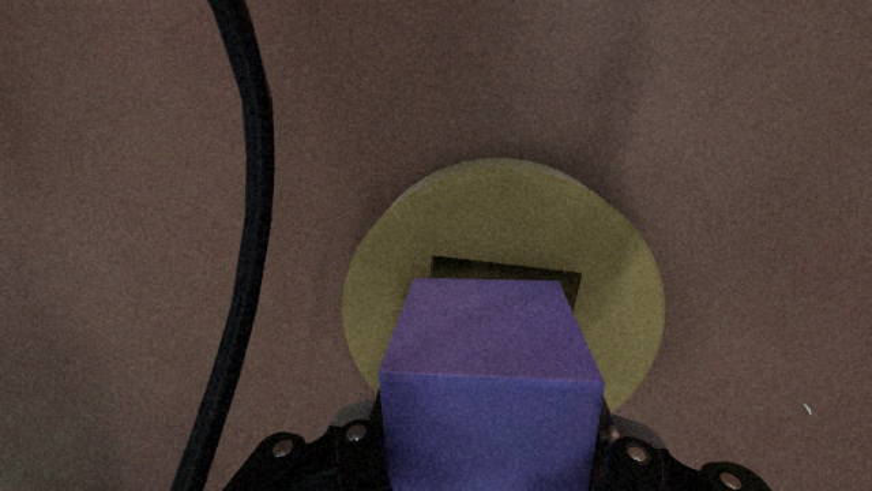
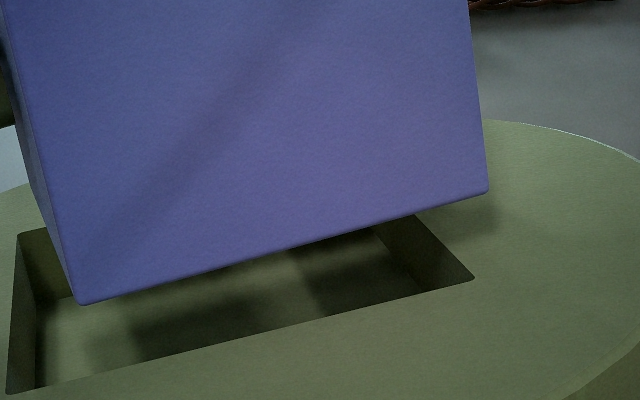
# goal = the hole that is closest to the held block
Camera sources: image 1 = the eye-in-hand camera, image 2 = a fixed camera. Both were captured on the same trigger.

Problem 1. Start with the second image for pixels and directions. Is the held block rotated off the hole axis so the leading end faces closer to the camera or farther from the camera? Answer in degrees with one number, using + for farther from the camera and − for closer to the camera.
-0.3
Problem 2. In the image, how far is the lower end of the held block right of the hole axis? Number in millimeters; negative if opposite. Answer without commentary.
+5
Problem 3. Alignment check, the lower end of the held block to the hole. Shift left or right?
left
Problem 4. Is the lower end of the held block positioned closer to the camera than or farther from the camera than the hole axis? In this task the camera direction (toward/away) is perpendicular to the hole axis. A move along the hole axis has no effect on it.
farther
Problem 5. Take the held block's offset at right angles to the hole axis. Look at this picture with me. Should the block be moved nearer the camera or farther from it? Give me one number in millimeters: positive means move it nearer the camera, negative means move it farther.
+2 mm
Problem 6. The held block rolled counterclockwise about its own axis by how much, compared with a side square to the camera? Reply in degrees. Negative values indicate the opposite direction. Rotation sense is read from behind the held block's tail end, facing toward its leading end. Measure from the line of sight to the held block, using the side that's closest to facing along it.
+12.0
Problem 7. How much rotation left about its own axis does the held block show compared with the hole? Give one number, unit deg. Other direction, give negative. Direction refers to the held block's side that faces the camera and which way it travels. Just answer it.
-6.5
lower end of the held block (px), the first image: (483, 340)
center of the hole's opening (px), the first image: (495, 329)
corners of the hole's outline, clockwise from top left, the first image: (431, 255), (582, 273), (552, 395), (421, 377)
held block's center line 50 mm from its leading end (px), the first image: (485, 432)
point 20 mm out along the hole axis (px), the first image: (497, 355)
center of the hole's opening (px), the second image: (215, 253)
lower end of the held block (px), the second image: (237, 192)
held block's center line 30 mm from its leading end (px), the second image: (201, 7)
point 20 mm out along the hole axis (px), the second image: (191, 135)
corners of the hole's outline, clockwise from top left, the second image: (17, 233), (357, 156), (477, 279), (4, 396)
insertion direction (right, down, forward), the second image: [0.16, 0.93, 0.33]
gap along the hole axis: 9 mm
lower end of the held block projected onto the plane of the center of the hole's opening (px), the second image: (247, 243)
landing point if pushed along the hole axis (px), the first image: (483, 329)
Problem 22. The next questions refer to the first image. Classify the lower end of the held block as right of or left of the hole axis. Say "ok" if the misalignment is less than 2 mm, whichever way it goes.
left
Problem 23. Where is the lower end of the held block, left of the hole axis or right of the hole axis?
left
